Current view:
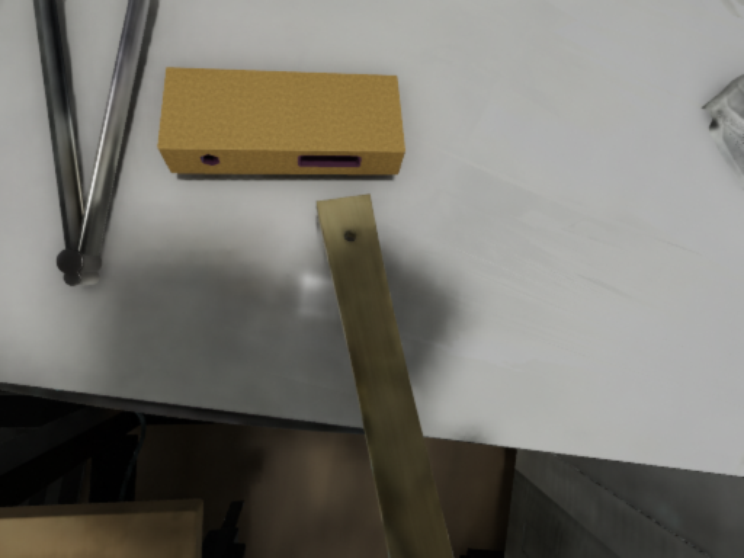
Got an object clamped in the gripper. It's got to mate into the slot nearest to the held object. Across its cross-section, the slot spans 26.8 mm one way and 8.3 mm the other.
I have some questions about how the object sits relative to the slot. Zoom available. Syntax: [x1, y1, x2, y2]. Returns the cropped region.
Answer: [170, 140, 460, 430]
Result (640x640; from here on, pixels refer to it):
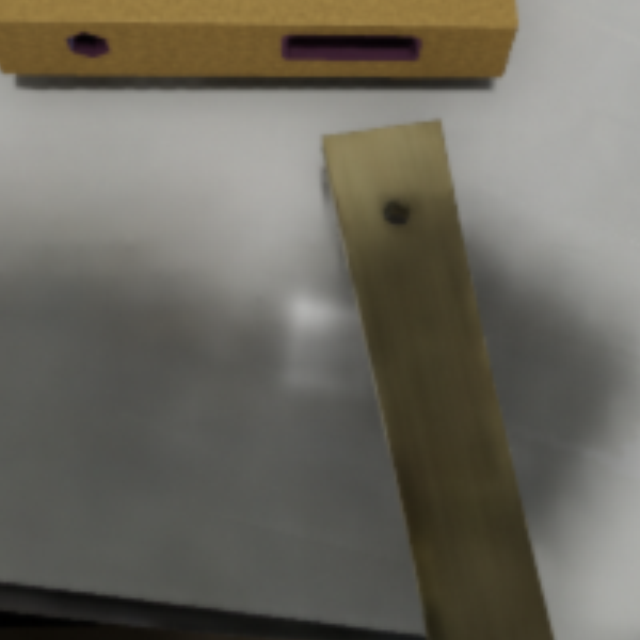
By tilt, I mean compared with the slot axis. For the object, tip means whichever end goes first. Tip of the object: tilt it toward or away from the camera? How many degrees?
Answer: Toward, 4°
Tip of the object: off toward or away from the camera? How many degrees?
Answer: Away, 4°
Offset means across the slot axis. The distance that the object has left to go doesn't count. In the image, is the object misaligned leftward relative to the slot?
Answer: No
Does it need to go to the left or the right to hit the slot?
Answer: left
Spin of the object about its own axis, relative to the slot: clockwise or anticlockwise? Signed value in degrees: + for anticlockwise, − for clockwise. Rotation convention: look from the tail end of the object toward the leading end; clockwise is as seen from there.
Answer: -1
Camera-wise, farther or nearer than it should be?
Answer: Farther
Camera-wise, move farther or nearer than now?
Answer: Nearer
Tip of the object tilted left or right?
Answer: Left
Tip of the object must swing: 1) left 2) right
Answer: 2
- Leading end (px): (380, 132)
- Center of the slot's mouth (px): (351, 48)
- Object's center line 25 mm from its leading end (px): (404, 238)
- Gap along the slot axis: 19 mm
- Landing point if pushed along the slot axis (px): (376, 54)
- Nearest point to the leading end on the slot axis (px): (354, 126)
